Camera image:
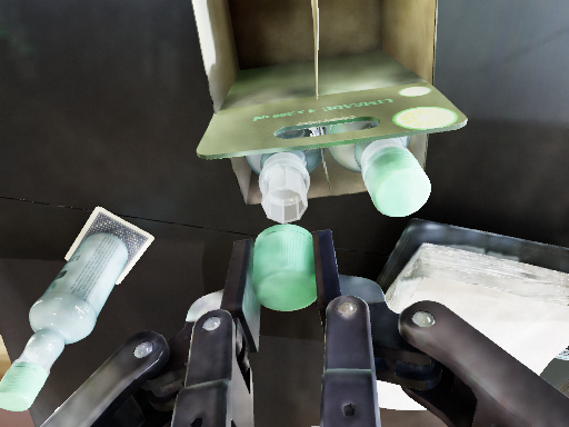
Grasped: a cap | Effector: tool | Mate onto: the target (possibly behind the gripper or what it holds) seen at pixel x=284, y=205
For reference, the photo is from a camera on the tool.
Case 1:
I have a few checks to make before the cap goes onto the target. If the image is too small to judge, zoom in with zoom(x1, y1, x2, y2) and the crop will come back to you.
zoom(190, 140, 380, 330)
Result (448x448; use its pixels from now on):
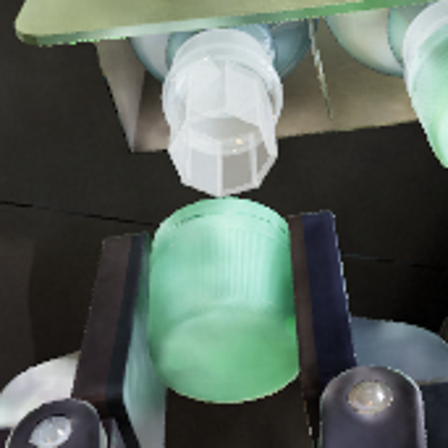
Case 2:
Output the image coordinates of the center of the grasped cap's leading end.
(224, 251)
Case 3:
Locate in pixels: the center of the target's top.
(223, 153)
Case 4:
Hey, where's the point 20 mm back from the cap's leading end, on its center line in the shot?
(227, 343)
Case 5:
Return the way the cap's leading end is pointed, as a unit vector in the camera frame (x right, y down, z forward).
[-0.03, -0.64, 0.77]
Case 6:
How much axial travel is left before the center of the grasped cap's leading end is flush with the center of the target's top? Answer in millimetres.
22 mm
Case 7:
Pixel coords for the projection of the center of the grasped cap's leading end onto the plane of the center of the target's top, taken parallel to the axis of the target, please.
(222, 177)
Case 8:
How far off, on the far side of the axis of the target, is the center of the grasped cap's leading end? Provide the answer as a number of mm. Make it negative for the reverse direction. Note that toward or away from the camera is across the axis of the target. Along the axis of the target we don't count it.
+6
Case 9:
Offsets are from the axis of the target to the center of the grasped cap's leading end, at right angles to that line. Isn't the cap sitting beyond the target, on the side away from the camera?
Yes
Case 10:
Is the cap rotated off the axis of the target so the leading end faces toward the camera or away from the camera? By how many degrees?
toward, 6°
